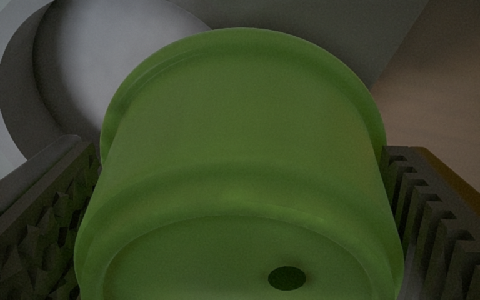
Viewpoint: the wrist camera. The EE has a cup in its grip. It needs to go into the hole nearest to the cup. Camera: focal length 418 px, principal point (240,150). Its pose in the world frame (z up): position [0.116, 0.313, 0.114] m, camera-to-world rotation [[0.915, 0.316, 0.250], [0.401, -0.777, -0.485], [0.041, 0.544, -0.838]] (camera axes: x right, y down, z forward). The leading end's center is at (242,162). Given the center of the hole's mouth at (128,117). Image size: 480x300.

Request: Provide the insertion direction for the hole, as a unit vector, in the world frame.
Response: [0.00, 0.00, -1.00]
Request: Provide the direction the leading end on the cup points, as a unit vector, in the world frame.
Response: [0.05, 0.06, -1.00]
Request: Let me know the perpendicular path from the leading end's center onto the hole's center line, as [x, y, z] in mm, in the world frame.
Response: [-21.8, -9.5, 0.0]
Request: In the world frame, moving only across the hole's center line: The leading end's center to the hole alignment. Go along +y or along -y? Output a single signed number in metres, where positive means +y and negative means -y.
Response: -0.0095
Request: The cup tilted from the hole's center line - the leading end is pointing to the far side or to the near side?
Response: Near side
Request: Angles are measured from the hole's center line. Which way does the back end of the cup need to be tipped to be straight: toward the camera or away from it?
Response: The back end needs to be tipped toward the camera.
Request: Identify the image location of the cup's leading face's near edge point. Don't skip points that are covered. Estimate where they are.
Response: (277,29)
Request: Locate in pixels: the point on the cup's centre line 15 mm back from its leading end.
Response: (240,220)
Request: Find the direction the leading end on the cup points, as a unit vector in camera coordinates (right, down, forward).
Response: [0.03, -0.57, 0.82]
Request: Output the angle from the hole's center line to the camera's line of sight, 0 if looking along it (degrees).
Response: 31 deg
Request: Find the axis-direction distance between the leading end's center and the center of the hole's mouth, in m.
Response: 0.0178 m
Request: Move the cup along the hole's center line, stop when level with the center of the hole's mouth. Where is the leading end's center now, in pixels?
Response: (238,115)
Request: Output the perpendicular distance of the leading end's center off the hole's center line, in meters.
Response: 0.0238 m
